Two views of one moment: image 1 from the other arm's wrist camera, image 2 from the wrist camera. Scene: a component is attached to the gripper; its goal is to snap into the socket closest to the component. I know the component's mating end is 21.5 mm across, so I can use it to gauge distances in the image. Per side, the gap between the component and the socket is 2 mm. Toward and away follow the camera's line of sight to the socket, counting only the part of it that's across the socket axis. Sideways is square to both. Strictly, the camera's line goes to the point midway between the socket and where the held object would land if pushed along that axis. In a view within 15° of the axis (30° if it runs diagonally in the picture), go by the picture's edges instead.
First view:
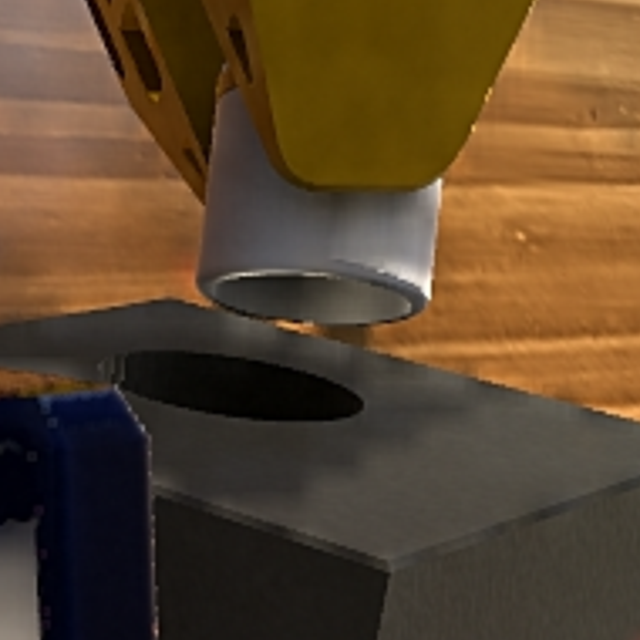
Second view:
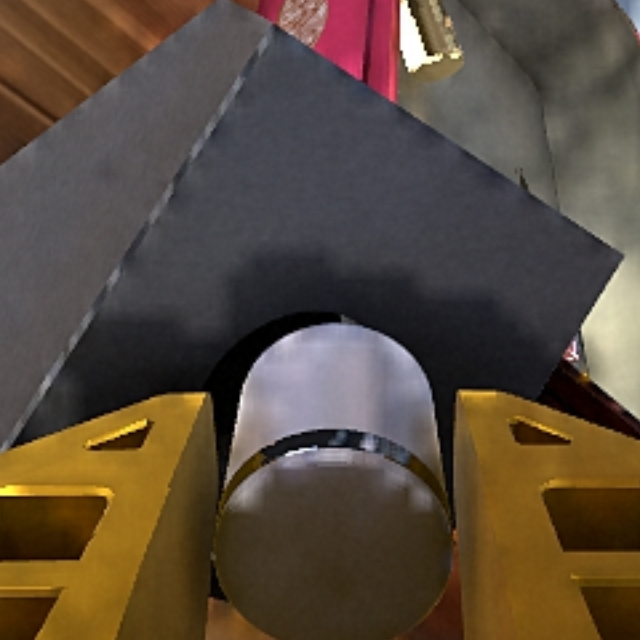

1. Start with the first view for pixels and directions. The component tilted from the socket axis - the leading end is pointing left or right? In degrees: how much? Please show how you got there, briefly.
Leading end at (310, 299)
10 mm back along its center line: (321, 197)
If it were straight, that would be at (328, 195)
The difference has a component of 5.9 px left
At about 10.9 px/mm, that's 5.9 / 10.9 = 0.5 mm
Its back end leans asin(0.5 / 10) = 3° that way, so its leading end points right
Answer: right, 3°

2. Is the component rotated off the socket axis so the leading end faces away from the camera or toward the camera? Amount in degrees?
toward, 25°

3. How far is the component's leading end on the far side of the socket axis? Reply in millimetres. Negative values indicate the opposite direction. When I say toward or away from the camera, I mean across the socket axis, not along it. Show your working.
The first view: leading end at (310, 299), socket at (229, 384)
The second view: leading end at (336, 404), socket at (293, 405)
Let g be the gap along the axis, d the offset away from the first view's camera, and s the offset to the right in the first view
s ≈ 6.0 mm
In the first view it looks 9.0 mm out along the axis: 0.97 g + 0.23 d = 9.0
In the second view it looks 4.0 mm across the axis (right is positive): -0.84 d + 0.54 s = 4.0
Solving: g = 9.5 mm, d = -0.9 mm
Answer: -0.9
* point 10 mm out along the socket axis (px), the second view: (326, 455)
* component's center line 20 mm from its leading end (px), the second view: (333, 542)
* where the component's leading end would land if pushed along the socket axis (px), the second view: (304, 360)
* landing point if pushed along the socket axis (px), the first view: (292, 396)
